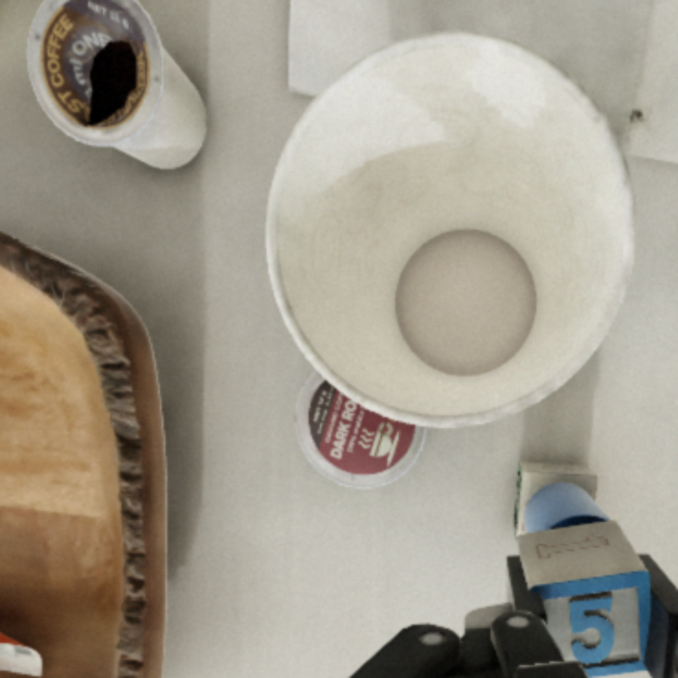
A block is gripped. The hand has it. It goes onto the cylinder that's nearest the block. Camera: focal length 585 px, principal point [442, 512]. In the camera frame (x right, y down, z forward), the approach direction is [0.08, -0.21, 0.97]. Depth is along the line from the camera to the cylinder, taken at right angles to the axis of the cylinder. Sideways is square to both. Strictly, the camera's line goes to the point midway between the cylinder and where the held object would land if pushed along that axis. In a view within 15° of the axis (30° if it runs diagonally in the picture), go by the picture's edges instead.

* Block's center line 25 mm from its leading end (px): [588, 618]
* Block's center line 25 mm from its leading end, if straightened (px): [583, 602]
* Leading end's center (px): [570, 572]
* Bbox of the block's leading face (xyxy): [515, 519, 623, 620]
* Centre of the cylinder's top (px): [583, 561]
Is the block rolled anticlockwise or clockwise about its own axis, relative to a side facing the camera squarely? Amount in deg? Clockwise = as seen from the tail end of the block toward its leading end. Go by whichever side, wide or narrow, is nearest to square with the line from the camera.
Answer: Clockwise, 13°
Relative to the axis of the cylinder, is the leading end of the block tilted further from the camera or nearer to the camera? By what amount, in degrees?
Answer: Nearer, 11°
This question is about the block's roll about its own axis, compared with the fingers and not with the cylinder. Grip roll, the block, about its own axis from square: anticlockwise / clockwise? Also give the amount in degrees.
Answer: Anticlockwise, 8°
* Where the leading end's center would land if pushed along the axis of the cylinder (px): [568, 566]
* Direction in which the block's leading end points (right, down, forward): [0.02, -0.38, 0.92]
